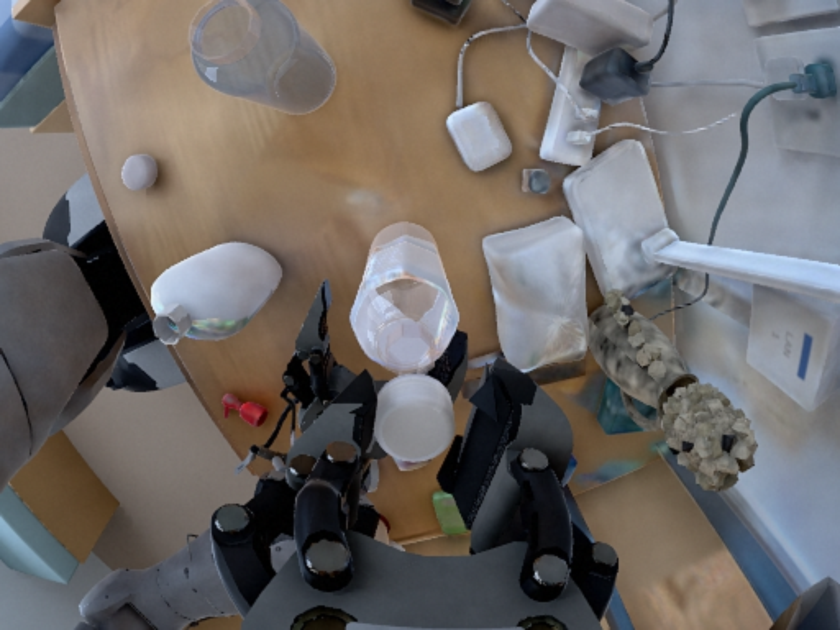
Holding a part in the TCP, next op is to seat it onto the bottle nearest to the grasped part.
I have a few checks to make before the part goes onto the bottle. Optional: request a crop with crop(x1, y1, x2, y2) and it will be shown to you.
crop(290, 300, 460, 470)
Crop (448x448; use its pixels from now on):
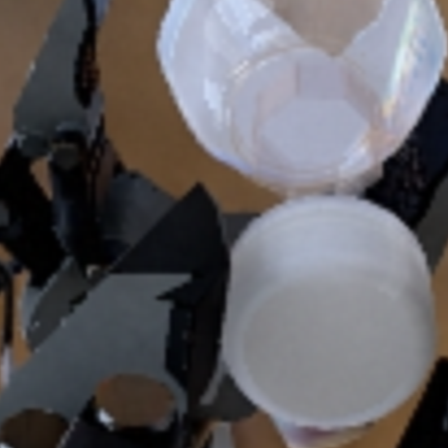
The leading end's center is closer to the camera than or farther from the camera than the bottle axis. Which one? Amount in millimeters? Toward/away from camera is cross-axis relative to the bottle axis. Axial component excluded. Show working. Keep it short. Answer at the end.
Leading end at [327, 283], bottle at [318, 151]
Gap along the axis ≈ 35.3 mm
Pushed straight on, it lands at [321, 166]
Its miss has a component of 15.7 px farther from the camera
Scale that way ≈ 4.99 px/mm
Offset = 15.7 / 4.99 = 3.1 mm
Final answer: 3.1 mm farther
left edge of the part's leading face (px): [225, 287]
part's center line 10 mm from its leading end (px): [328, 320]
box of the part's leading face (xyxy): [225, 192, 428, 366]
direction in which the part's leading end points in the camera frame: [-0.03, -0.30, 0.95]
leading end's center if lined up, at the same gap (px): [324, 266]
